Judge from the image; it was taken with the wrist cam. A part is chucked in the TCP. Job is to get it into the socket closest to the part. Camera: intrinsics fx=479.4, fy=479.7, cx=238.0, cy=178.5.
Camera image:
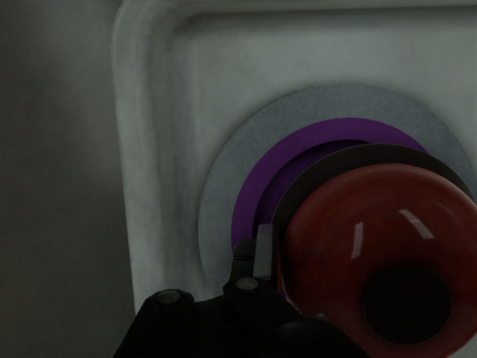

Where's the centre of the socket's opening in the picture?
x=344, y=232
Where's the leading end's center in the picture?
x=371, y=242
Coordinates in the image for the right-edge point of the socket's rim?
x=433, y=229
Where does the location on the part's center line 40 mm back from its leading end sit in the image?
x=400, y=301
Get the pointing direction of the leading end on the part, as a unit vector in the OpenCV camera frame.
[0.07, -0.27, 0.96]
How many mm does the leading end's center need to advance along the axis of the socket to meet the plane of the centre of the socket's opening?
22.7 mm
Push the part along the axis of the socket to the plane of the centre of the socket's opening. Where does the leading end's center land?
x=350, y=225
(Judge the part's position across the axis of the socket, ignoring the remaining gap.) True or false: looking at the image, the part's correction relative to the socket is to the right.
False
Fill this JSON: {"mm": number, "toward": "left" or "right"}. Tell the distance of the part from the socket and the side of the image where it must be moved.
{"mm": 2.3, "toward": "left"}
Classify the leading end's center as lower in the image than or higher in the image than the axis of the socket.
Higher
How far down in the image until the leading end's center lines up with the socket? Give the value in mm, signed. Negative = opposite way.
2.5
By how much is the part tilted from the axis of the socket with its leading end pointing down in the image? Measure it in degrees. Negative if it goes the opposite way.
-7
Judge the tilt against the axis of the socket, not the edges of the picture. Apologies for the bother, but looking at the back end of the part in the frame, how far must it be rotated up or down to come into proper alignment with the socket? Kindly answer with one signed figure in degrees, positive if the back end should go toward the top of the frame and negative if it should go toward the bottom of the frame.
+7°
